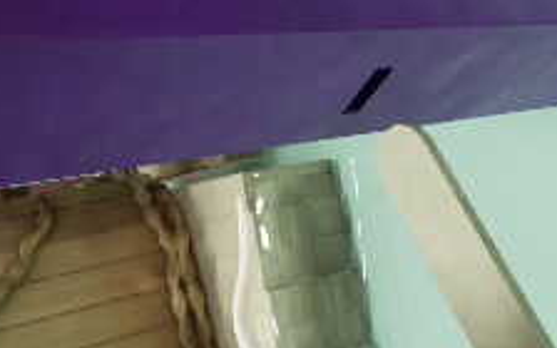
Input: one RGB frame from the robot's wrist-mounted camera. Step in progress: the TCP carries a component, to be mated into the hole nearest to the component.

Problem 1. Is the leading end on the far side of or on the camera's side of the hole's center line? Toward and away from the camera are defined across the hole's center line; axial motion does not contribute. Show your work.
Leading end at [390, 130], hole at [367, 91]
Gap along the axis ≈ 9.2 mm
Pushed straight in, it lands at [360, 77]
Its miss has a component of 15.1 px towards the camera
Scale that way ≈ 3.02 px/mm
Offset = 15.1 / 3.02 = 5.0 mm
=> camera's side

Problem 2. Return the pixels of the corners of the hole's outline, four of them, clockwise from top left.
[376, 68], [394, 67], [358, 112], [341, 114]

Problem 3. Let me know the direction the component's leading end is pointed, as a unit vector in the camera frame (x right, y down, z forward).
[-0.48, -0.78, 0.40]

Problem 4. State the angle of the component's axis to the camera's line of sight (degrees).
68 degrees

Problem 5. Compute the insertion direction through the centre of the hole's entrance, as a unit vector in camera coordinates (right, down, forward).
[-0.47, -0.79, 0.40]

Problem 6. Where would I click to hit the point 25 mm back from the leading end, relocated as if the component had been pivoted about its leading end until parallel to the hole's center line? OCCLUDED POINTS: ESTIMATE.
[480, 293]
